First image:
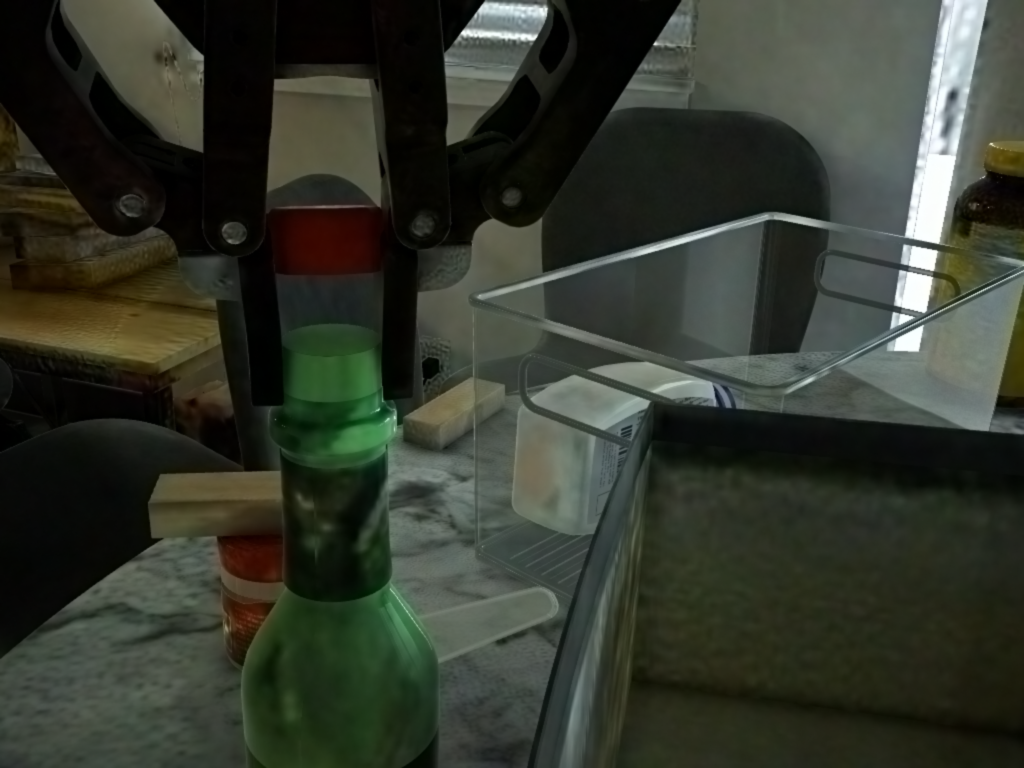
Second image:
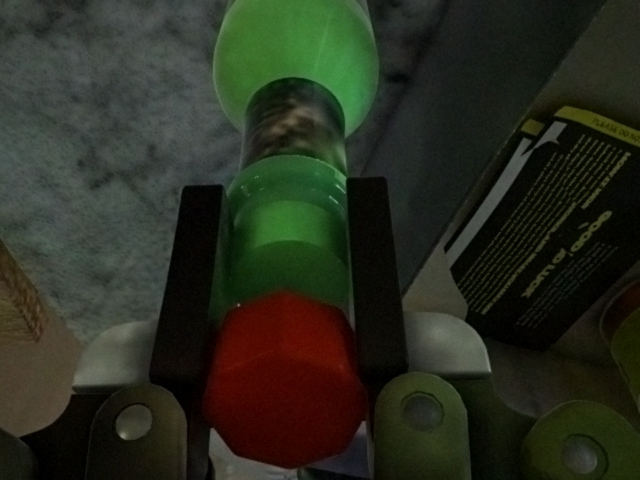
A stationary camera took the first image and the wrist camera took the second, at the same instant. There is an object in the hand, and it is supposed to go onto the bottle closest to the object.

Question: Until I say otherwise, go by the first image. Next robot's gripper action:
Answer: Tilt the object's tail end 11° to the near side, pivoting on its leading end. Then guide it straight on.
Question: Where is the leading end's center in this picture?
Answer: (328, 270)
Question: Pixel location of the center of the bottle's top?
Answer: (331, 339)
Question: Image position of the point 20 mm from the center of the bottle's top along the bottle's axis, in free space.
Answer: (328, 249)
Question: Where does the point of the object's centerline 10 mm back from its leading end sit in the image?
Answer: (326, 223)
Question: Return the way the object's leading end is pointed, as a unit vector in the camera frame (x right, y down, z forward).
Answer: [0.01, 0.98, 0.18]
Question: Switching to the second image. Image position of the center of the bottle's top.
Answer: (290, 286)
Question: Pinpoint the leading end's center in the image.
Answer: (288, 354)
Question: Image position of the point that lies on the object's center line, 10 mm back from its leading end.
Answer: (285, 398)
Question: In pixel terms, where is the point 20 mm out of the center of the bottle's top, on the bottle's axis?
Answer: (288, 376)
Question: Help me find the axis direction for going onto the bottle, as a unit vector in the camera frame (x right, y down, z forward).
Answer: [-0.02, -0.64, 0.77]
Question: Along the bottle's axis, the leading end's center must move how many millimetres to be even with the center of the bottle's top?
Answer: 15 mm
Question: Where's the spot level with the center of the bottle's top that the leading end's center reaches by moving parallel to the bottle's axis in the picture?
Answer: (290, 286)
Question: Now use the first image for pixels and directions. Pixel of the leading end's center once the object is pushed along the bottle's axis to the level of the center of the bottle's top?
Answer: (330, 339)
